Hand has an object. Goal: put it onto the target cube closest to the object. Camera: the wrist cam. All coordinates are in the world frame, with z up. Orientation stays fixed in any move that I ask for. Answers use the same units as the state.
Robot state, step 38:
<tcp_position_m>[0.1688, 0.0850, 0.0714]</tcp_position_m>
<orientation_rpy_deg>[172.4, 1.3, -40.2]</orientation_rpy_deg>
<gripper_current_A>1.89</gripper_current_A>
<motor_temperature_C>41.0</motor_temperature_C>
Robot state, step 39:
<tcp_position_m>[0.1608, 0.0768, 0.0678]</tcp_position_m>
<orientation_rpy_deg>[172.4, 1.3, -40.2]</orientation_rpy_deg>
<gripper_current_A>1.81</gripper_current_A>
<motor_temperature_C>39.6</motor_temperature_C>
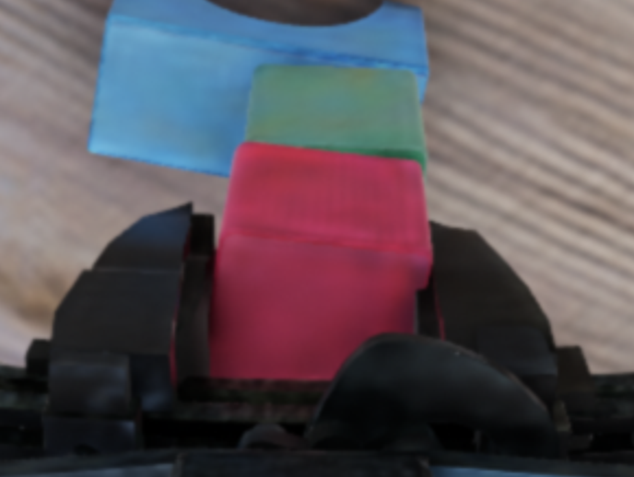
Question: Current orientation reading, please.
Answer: [172.4, 1.3, -40.2]
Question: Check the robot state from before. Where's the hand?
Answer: [0.1608, 0.0768, 0.0678]
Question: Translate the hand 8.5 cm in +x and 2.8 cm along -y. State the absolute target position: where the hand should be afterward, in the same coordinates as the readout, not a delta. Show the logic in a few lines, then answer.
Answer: Now at [0.1608, 0.0768, 0.0678]
Move by [0.0850, -0.0280, 0.0000]
x: 0.1608 + 0.0850 = 0.2458
y: 0.0768 - 0.0280 = 0.0488
z: 0.0678 + 0.0000 = 0.0678
Answer: [0.2458, 0.0488, 0.0678]
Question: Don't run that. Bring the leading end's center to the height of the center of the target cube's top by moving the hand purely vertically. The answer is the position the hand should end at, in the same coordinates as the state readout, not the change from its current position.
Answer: [0.1608, 0.0768, 0.0662]
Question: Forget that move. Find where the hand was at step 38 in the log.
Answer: [0.1688, 0.0850, 0.0714]
